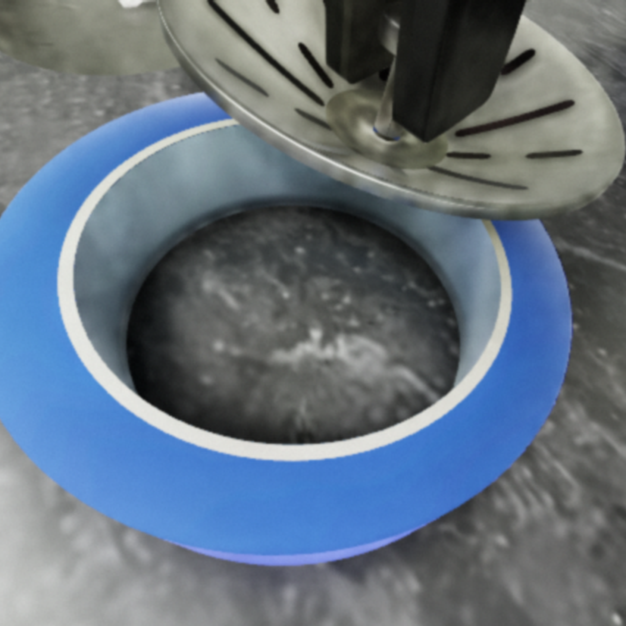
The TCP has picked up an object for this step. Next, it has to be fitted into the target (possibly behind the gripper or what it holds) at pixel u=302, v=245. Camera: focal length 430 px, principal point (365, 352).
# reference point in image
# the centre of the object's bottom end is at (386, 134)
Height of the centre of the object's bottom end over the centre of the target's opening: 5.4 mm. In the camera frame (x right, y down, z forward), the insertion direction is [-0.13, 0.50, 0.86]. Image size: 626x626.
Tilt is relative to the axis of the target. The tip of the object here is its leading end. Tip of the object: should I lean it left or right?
Right.
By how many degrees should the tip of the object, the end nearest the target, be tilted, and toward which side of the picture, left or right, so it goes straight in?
7° to the right
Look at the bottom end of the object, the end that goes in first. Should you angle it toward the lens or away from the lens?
away
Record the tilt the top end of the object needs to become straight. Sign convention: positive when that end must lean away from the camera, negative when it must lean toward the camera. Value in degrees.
-2°
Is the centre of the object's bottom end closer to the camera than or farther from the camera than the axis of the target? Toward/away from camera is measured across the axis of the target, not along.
farther
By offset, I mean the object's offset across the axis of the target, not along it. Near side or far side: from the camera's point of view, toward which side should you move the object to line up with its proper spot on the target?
Near side
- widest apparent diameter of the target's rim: 429 px
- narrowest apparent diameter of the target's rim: 323 px
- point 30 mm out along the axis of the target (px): (304, 78)
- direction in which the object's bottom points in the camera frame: [-0.26, 0.51, 0.82]
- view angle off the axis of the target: 44 degrees
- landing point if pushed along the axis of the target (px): (382, 157)
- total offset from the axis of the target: 32.8 mm
